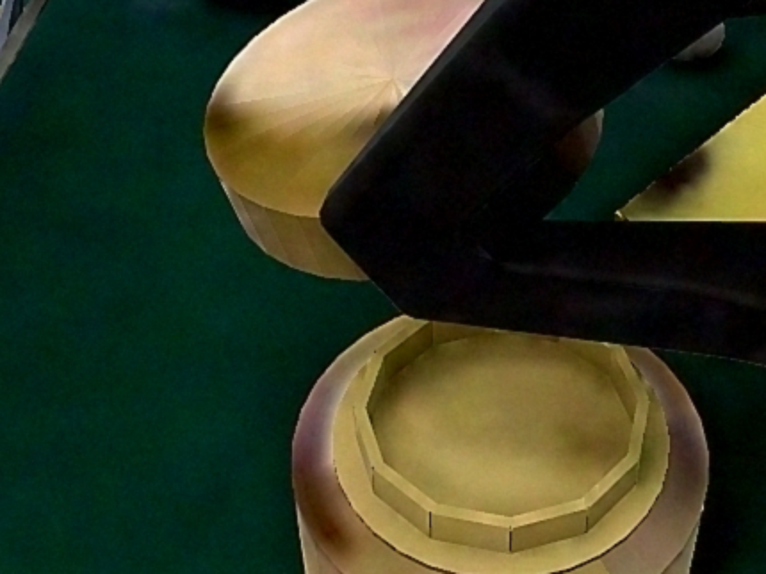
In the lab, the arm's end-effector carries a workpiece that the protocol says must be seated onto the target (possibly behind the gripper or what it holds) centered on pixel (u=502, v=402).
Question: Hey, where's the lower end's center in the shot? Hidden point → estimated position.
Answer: (415, 140)
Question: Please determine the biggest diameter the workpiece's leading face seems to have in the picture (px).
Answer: 380
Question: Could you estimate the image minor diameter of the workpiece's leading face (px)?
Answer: 236
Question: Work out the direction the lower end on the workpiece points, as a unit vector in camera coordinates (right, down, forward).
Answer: [0.21, 0.68, 0.70]
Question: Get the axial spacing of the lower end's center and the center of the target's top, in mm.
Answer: 30.7
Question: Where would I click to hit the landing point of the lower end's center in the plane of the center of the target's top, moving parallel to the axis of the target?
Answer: (420, 337)
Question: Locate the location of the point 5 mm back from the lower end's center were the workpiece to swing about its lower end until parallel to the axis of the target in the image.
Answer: (414, 102)
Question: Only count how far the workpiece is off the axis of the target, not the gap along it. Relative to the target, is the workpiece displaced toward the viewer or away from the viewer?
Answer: Away from the viewer
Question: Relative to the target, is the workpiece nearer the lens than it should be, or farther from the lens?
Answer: Farther
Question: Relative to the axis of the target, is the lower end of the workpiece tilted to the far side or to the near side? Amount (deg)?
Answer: 0°
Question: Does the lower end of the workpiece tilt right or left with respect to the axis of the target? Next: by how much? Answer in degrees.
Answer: 14° right
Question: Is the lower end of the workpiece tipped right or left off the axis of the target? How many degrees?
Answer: 14° right
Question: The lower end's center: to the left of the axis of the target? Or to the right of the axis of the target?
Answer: Left
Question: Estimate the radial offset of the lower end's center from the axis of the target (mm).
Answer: 14.0
